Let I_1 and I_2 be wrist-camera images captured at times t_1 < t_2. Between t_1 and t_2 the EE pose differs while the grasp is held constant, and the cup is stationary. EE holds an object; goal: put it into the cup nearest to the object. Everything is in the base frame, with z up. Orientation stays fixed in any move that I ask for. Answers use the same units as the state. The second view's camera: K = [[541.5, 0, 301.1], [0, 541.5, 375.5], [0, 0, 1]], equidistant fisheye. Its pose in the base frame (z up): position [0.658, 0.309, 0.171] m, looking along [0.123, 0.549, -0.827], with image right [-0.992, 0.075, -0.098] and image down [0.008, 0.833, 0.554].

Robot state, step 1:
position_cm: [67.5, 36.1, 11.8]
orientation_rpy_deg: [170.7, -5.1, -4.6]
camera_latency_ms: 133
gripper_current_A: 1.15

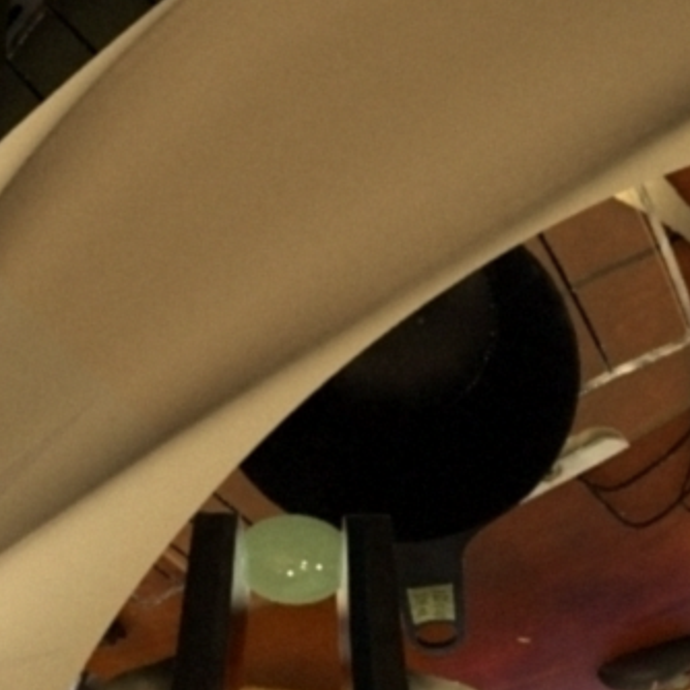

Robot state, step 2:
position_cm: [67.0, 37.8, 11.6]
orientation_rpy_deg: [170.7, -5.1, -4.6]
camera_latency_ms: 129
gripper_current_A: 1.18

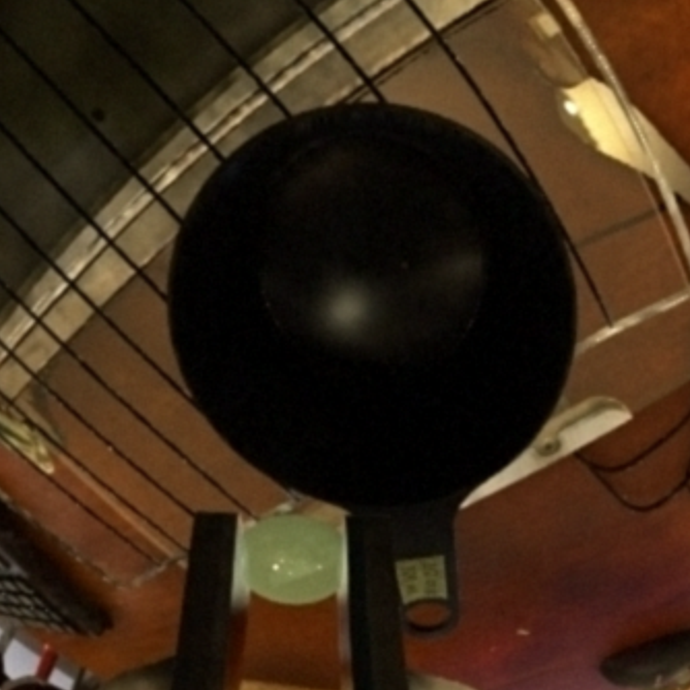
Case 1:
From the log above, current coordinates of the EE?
[67.0, 37.8, 11.6]
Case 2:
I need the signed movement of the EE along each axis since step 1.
[-0.5, 1.7, -0.2]
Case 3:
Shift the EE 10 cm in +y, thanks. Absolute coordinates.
[67.0, 47.8, 11.6]
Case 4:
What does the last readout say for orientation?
[170.7, -5.1, -4.6]
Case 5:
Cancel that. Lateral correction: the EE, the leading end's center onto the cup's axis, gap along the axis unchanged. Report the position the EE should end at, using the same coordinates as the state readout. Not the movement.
[65.6, 36.2, 11.6]
